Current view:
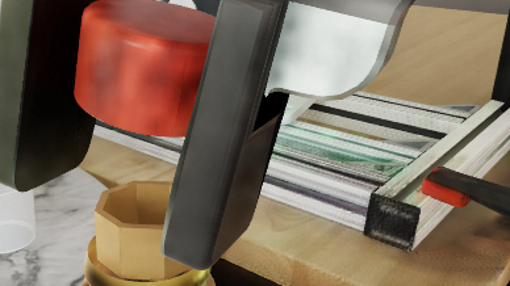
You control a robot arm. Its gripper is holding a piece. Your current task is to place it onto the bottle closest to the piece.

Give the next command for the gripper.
Swing the piece's top 11° left and 4° away from the camera, pivoting on its lower end. Shift the piece 5 mm away from the camera. Then slide it straight on.
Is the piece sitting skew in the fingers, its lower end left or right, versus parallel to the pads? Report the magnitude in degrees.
left, 2°
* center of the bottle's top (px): [147, 202]
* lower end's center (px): [149, 102]
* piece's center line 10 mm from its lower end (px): [160, 43]
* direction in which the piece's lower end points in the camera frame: [-0.17, 0.88, 0.44]
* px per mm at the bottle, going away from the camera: 2.6
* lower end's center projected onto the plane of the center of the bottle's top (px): [151, 216]
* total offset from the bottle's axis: 5 mm
